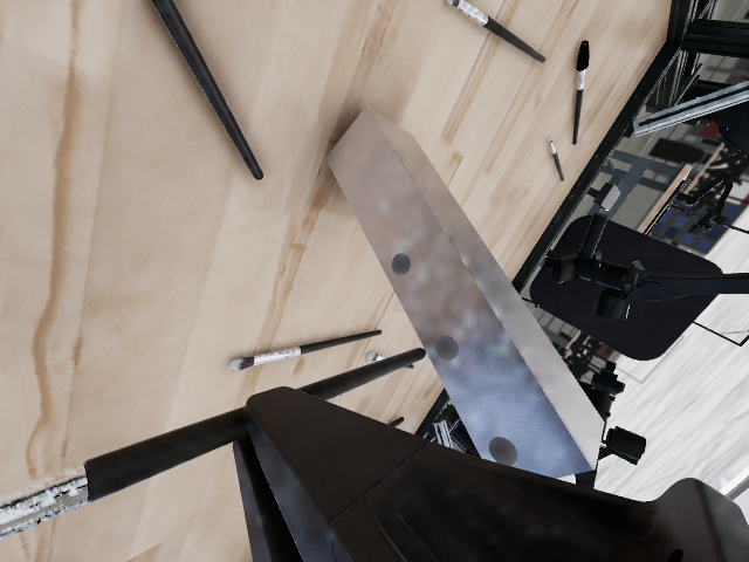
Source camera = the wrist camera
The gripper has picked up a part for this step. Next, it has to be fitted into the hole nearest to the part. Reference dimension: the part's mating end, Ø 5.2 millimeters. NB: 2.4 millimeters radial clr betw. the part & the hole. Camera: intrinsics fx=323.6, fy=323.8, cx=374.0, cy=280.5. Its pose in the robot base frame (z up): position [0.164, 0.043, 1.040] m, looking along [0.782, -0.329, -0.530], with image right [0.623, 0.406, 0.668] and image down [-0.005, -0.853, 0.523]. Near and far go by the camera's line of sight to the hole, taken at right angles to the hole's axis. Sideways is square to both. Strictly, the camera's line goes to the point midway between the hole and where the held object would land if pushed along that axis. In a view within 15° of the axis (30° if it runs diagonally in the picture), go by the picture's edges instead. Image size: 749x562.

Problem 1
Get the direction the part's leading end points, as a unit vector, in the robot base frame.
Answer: [1.00, 0.01, -0.01]

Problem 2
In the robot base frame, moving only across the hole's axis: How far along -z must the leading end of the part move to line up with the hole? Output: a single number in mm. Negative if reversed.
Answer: -6.5

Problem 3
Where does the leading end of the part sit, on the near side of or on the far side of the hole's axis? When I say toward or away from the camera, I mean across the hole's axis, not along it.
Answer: Far side

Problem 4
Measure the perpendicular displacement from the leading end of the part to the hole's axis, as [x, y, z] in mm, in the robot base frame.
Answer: [0.0, 6.8, 6.5]

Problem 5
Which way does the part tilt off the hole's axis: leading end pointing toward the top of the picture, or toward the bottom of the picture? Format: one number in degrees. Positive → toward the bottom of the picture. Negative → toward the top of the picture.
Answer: -1

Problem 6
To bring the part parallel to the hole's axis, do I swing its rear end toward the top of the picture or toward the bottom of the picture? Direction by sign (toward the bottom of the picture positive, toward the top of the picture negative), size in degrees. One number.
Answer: -1
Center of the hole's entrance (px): (446, 348)
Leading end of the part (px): (422, 352)
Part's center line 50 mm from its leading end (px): (336, 385)
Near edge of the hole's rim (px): (457, 344)
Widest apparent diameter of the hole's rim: 26 px
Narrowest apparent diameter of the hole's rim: 22 px
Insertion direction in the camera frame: [0.62, 0.00, 0.78]
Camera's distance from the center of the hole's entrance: 13.6 cm
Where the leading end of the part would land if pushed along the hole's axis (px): (426, 350)
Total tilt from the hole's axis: 1°
